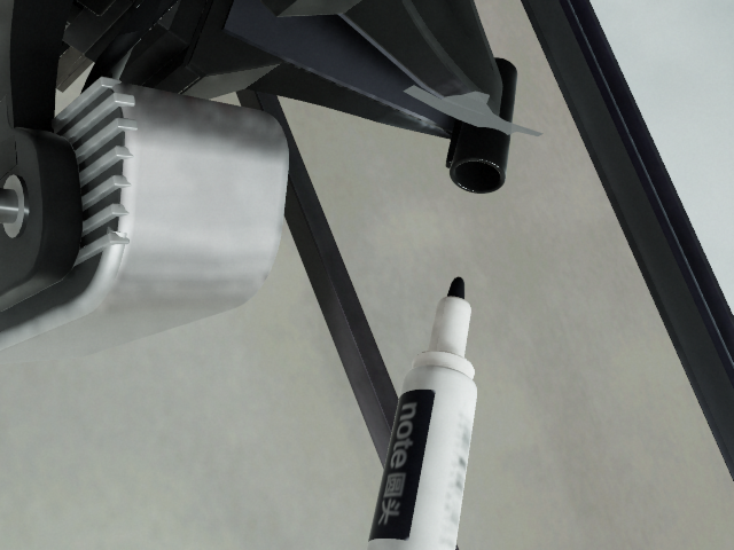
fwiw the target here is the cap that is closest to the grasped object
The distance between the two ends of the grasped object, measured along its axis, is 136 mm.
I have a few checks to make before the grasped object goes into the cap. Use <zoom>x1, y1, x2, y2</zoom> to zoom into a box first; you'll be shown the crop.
<zoom>320, 30, 680, 390</zoom>
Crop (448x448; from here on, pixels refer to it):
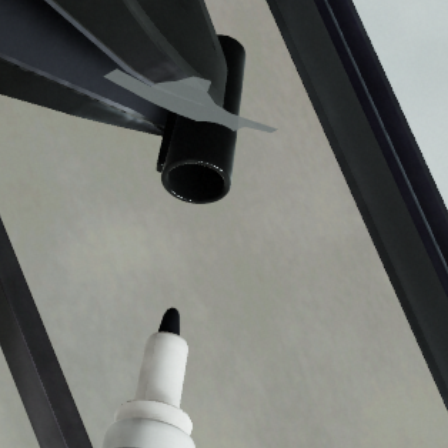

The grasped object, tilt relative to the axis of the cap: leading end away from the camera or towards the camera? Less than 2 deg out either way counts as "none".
Away

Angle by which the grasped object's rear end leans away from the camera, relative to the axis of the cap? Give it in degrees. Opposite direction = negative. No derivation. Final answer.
-6

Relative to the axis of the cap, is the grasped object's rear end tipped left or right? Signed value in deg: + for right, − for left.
0

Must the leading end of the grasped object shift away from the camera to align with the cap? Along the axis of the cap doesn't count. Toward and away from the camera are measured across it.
Yes

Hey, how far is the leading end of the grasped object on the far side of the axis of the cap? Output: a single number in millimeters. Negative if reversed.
-8.4

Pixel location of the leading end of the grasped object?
[173, 308]

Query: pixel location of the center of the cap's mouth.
[195, 183]

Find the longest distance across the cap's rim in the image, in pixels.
58 px

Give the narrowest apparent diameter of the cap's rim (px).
35 px

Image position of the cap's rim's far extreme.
[192, 200]

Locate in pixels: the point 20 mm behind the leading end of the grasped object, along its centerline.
[156, 405]

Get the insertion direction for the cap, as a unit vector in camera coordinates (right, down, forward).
[0.22, -0.85, 0.47]

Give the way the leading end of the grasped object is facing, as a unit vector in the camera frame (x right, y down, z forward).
[0.21, -0.80, 0.57]

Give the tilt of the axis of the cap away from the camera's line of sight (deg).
53 deg

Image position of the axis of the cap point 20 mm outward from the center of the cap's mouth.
[179, 265]

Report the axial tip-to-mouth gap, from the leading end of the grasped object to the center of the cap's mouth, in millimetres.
34.5 mm

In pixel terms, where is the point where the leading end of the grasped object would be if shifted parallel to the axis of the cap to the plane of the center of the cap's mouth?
[201, 157]
